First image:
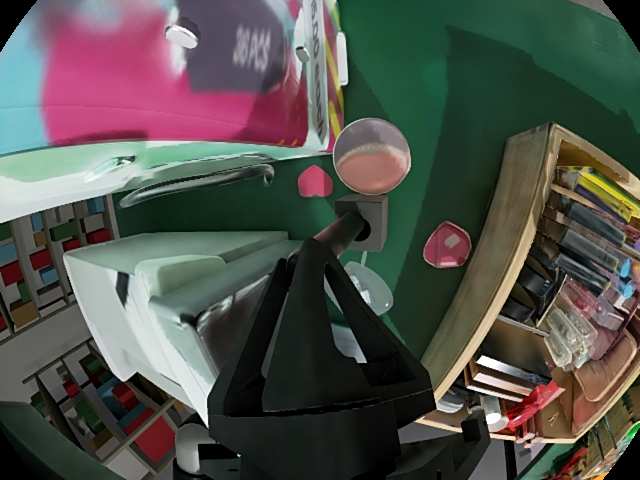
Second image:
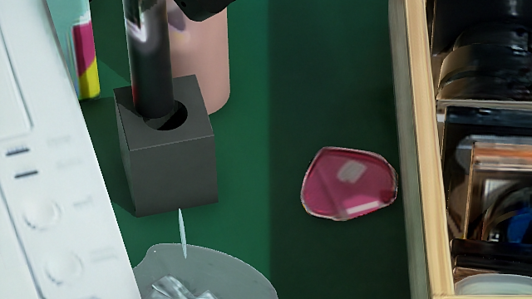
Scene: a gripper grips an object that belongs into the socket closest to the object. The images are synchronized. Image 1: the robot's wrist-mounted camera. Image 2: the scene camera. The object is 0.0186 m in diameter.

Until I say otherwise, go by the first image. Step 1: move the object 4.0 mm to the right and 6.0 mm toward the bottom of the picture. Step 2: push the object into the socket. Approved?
Yes. It's already straight, so go ahead.

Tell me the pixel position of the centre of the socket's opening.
(358, 229)

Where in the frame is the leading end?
(353, 222)

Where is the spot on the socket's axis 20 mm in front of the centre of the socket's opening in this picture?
(352, 236)

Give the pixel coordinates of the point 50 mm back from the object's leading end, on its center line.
(335, 239)

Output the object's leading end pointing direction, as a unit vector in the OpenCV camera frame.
[0.35, -0.28, 0.89]

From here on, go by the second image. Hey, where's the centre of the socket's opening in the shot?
(165, 114)

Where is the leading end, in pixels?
(154, 105)

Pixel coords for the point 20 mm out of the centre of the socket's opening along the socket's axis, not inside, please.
(162, 83)

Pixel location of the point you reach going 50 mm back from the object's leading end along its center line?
(146, 24)

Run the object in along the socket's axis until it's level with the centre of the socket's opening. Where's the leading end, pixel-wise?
(154, 106)

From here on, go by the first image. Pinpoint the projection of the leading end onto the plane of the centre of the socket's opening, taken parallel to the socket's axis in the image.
(353, 221)
